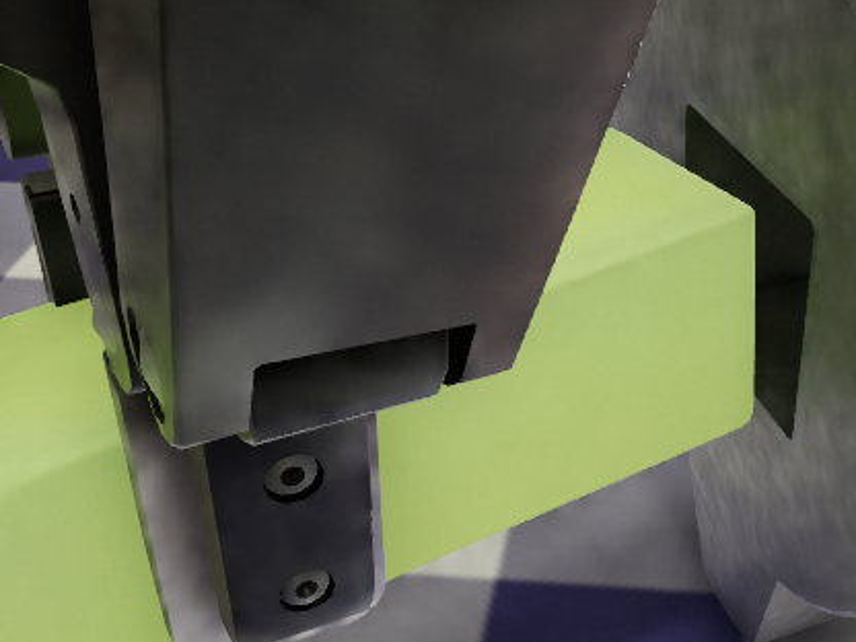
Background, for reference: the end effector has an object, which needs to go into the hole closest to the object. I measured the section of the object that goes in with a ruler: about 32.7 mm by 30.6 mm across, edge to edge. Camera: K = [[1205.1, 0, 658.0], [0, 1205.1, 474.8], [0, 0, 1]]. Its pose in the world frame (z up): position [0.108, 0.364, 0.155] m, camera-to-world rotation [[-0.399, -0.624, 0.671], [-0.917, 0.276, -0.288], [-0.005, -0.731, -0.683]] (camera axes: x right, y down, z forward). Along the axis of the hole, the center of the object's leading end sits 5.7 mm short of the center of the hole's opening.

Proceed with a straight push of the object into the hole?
No. Tilt the object's tail end 6° toward the top of the picture and 7° further from the camera, pivoting on its leading end. Roll it 5° clockwise, as seen from its tail end. Move the object 1.7 mm toward the bottom of the picture and 1.3 mm nearer to the camera. Then slide it straight in.
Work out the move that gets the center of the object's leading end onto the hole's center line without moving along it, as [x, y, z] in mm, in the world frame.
[-2.1, 0.0, -0.6]
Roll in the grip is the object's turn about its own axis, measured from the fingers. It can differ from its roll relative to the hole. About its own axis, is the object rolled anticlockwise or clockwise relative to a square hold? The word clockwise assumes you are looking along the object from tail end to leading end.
Anticlockwise
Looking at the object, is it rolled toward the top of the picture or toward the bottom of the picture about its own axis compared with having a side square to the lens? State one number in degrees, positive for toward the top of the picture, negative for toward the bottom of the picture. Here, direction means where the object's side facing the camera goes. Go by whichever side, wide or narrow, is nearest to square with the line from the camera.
-33
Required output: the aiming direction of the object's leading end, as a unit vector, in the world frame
[0.16, -0.99, 0.01]
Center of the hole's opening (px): (739, 270)
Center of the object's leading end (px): (693, 268)
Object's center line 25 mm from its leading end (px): (522, 332)
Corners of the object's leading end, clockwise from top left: (622, 122), (763, 204), (764, 415), (638, 315)
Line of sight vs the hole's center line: 67°
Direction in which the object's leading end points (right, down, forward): [0.84, -0.38, 0.39]
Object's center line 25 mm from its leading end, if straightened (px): (509, 314)
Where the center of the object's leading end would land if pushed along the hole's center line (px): (732, 258)
